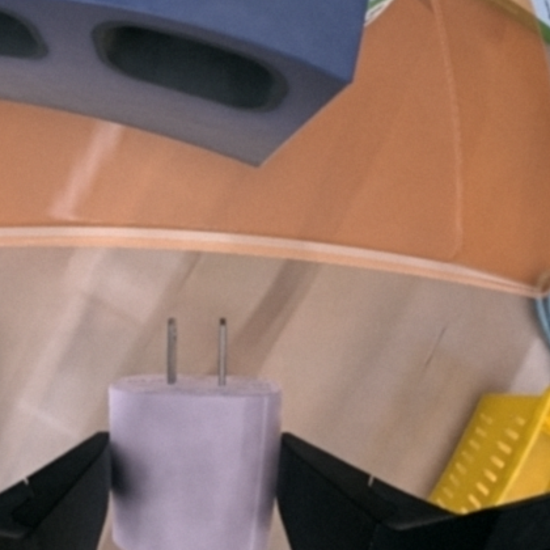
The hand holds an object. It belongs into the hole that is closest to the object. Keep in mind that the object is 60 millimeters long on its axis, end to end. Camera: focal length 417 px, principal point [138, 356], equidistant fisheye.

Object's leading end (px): [197, 317]
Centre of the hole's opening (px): [187, 68]
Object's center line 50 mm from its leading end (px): [193, 504]
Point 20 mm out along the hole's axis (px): [164, 134]
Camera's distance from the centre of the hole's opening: 11.4 cm
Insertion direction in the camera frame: [0.30, -0.93, -0.22]
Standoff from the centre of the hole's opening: 61.0 mm
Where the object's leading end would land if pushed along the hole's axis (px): [268, 97]
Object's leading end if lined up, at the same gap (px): [113, 290]
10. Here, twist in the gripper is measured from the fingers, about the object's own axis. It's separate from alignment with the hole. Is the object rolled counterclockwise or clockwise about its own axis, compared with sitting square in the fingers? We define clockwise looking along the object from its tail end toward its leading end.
Counterclockwise
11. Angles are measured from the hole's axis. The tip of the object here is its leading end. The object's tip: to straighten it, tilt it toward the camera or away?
Toward, by 7°.
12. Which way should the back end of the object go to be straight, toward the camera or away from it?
Away from the camera, by 7°.
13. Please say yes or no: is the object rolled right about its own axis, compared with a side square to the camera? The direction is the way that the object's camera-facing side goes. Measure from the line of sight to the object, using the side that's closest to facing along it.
No
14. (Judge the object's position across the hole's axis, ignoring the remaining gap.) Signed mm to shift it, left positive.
21.7 mm
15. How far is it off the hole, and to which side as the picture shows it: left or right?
21.7 mm to the right
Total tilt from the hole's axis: 20 degrees
